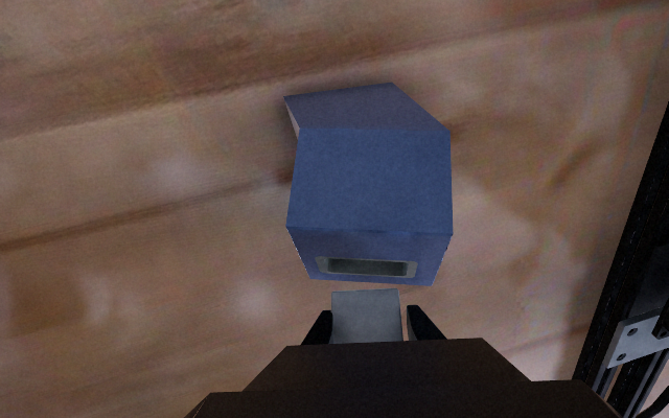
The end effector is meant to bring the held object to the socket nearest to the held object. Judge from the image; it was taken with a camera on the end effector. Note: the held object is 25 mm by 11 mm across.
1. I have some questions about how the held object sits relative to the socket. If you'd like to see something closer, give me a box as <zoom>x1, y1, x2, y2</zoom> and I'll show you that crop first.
<zoom>270, 180, 420, 330</zoom>
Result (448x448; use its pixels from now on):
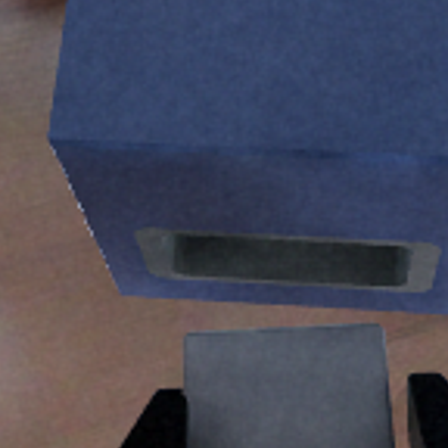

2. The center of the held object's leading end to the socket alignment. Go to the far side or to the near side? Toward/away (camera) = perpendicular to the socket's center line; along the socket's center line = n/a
Near side

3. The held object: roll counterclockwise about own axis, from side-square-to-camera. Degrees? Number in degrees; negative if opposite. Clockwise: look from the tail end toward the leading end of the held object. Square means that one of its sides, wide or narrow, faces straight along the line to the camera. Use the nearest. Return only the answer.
1

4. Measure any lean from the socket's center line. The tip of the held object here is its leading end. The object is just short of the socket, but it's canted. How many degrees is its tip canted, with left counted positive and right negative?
+7°

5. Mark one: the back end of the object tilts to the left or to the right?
right
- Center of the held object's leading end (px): (282, 335)
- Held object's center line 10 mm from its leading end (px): (287, 415)
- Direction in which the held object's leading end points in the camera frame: [-0.03, -0.91, 0.41]
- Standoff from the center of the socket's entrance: 8.1 mm
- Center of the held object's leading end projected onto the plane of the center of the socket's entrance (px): (286, 273)
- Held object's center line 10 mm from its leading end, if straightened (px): (278, 414)
